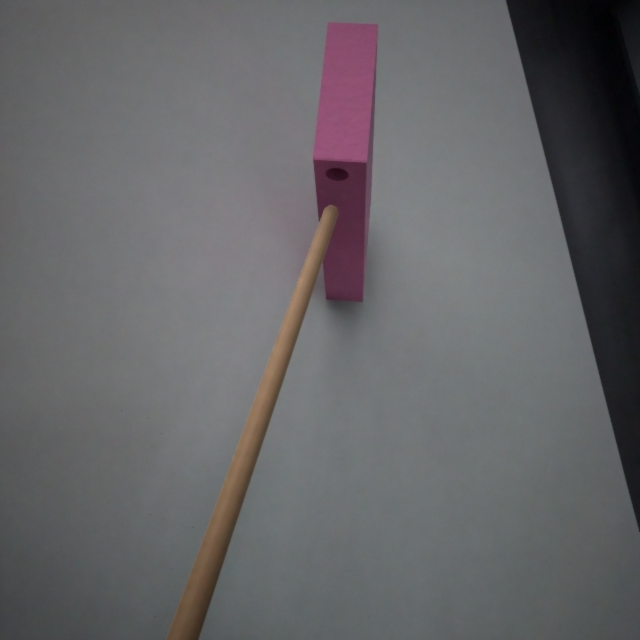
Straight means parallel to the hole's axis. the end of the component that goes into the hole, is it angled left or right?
right
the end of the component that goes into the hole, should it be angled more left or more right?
left
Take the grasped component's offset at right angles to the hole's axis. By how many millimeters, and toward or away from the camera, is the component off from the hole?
5.0 mm away from the camera.
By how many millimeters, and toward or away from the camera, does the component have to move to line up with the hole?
5.0 mm toward the camera.
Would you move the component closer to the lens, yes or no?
Yes
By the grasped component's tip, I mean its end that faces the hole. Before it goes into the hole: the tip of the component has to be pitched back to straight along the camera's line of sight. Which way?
Toward the lens
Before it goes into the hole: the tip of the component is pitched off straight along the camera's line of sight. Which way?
Away from the lens
